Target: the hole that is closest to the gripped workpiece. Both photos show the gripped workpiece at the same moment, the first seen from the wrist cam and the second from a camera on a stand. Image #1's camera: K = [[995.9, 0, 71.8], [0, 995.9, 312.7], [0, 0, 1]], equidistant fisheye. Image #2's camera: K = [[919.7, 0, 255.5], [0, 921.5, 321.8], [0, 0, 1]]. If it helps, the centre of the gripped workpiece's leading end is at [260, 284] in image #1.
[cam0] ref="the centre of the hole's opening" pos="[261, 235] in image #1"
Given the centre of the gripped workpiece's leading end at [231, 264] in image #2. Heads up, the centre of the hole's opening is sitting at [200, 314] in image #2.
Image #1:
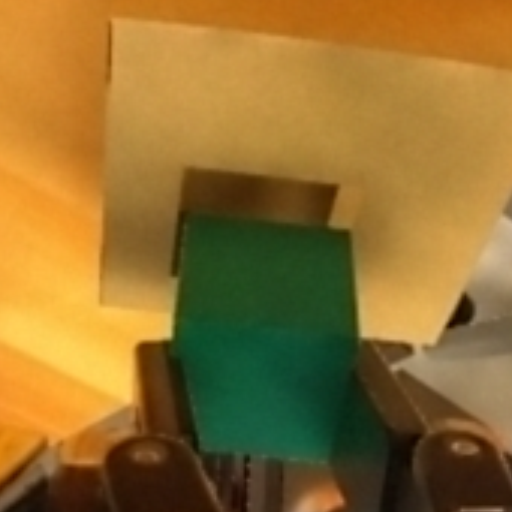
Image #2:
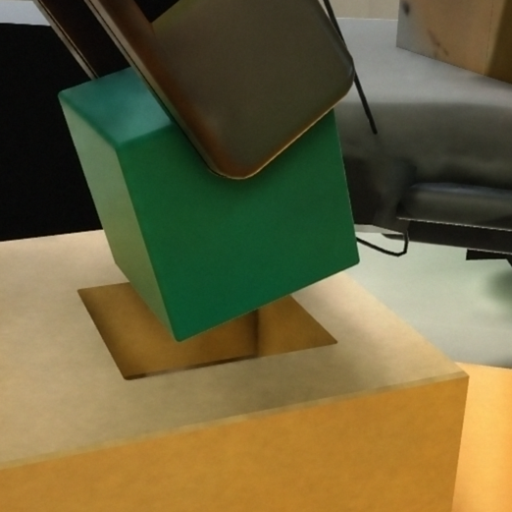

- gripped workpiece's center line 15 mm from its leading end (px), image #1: [259, 338]
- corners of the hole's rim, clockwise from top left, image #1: [183, 165], [365, 188], [328, 296], [169, 277]
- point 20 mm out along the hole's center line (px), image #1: [258, 324]
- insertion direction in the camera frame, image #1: [0.14, -0.81, 0.57]
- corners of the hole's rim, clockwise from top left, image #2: [75, 289], [258, 263], [339, 343], [125, 381]
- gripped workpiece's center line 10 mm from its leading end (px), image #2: [216, 206]
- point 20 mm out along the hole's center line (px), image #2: [198, 188]
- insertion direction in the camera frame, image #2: [-0.01, 0.90, 0.44]
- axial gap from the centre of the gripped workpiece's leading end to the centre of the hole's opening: 0.0072 m
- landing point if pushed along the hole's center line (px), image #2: [231, 307]
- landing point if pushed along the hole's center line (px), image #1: [261, 254]
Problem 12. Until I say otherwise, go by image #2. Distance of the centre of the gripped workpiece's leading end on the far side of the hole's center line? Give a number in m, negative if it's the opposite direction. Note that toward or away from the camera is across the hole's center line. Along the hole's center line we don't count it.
0.0025
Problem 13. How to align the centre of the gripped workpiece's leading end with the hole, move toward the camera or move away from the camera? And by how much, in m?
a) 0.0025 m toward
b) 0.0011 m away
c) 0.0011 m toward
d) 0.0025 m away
a
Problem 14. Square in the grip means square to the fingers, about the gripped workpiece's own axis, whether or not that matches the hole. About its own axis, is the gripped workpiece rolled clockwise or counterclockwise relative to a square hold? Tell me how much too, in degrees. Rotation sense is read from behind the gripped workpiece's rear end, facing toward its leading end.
0 degrees
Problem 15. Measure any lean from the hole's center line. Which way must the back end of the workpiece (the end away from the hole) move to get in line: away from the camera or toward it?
Away from the camera
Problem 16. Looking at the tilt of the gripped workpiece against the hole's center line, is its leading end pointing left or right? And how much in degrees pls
right, 13 degrees
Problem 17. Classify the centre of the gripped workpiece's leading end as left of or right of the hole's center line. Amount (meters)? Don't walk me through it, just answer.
right, 0.0048 m
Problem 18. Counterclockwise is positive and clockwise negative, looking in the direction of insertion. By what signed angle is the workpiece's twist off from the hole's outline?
+3°
